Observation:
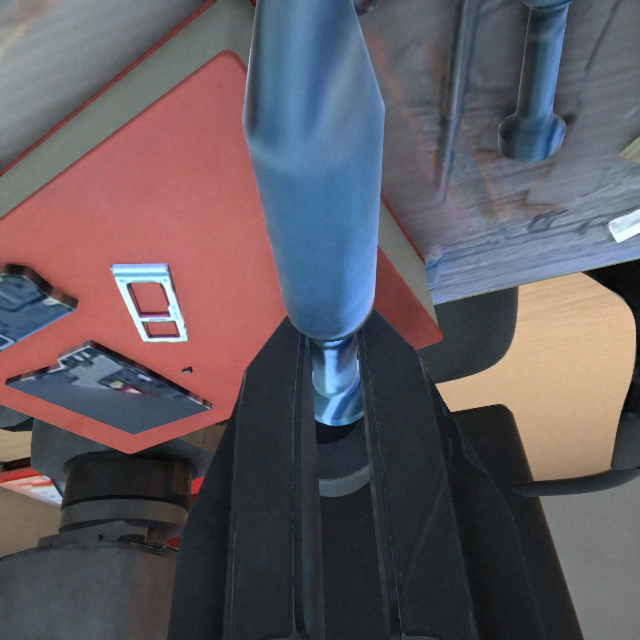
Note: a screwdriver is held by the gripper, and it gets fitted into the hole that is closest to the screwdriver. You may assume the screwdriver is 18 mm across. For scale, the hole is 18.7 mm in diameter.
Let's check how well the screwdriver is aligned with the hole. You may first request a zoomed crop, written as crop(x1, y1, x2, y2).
crop(190, 190, 510, 510)
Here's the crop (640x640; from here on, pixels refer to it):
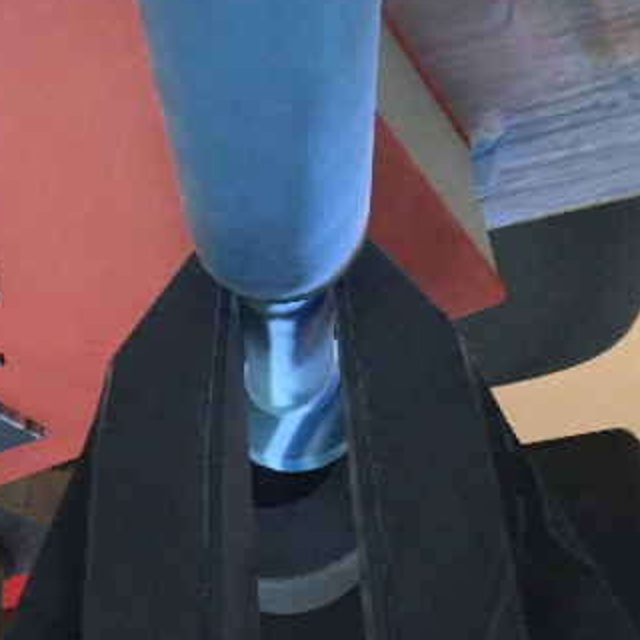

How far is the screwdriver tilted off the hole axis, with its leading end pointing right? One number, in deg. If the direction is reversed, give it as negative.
-1

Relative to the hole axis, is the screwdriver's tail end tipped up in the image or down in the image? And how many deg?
up, 6°

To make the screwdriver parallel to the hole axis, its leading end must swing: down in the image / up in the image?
up

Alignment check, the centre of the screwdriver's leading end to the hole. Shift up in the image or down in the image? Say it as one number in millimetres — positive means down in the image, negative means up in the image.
2.6

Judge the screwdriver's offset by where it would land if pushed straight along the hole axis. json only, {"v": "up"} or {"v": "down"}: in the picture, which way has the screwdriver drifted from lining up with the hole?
{"v": "up"}

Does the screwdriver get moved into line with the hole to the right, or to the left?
left

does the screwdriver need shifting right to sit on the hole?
no
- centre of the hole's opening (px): (265, 426)
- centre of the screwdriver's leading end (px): (293, 399)
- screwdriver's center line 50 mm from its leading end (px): (279, 139)
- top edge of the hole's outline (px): (265, 349)
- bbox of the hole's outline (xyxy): [185, 349, 346, 508]
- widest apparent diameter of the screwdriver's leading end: 152 px
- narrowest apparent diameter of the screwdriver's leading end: 141 px
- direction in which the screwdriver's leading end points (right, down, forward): [0.05, 0.49, 0.87]
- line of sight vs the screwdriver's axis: 21°

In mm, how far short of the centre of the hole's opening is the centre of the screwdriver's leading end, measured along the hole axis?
Hard to tell from nearly end-on: probably 0 to 4 mm. A side view would settle it.
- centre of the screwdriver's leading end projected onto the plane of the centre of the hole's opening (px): (294, 404)
